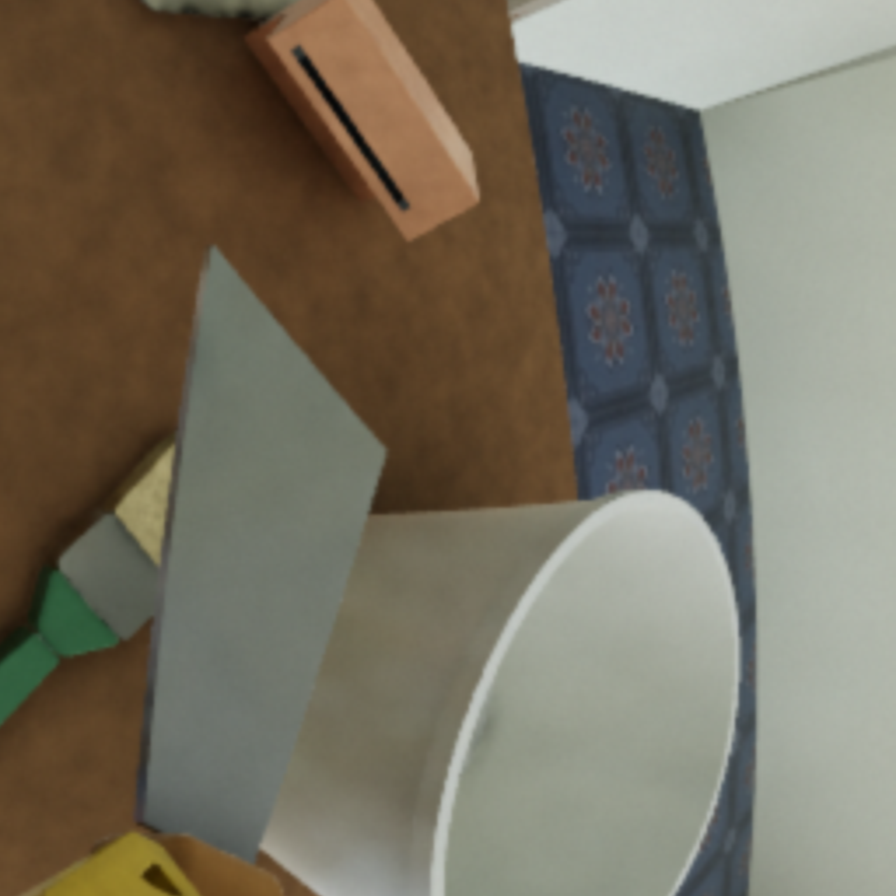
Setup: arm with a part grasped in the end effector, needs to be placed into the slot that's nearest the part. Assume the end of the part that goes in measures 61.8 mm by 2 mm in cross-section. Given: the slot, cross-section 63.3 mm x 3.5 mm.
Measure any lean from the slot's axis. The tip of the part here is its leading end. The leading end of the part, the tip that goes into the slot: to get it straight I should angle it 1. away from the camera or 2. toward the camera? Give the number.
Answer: 1
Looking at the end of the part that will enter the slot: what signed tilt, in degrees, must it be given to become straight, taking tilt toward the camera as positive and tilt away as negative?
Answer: -5°
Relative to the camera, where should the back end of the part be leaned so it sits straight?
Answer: Toward the camera
